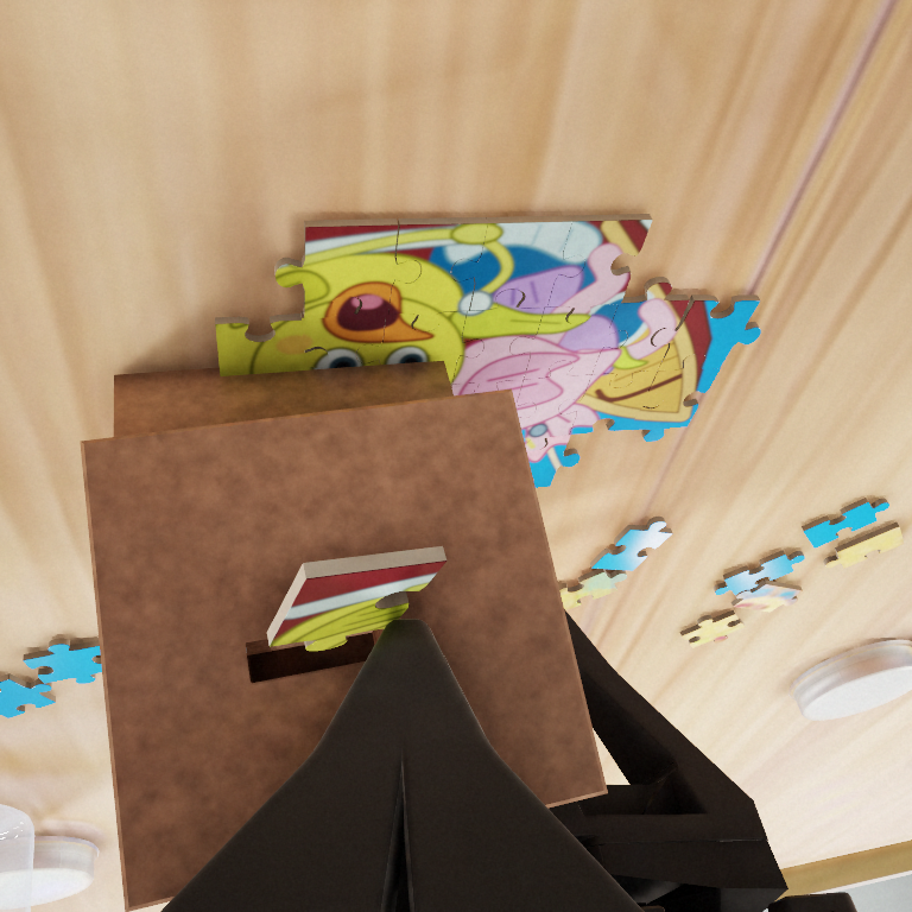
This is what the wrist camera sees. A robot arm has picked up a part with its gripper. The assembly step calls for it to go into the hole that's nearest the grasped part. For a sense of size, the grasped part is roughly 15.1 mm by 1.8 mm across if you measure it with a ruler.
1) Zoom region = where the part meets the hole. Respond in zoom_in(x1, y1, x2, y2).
zoom_in(140, 480, 430, 770)
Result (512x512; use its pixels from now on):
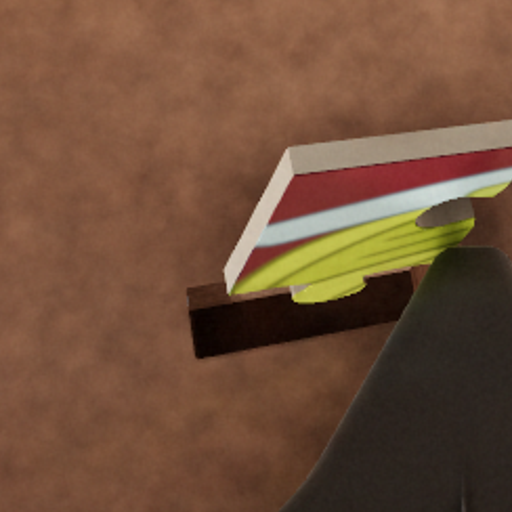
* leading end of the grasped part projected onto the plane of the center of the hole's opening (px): (314, 301)
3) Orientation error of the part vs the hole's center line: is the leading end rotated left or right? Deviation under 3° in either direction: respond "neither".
left
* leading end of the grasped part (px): (320, 289)
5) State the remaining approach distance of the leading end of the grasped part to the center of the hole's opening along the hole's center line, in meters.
Can't tell exactly when looking along the axis: probably 0.0030 to 0.0160 m. A side view would settle it.
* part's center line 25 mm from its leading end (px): (418, 145)
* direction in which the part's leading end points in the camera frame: [-0.34, 0.49, 0.80]
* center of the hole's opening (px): (317, 300)
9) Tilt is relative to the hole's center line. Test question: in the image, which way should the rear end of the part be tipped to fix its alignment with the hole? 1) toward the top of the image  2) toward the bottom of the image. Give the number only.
2
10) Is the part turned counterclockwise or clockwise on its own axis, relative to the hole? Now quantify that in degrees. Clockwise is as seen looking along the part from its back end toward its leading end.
counterclockwise, 1°
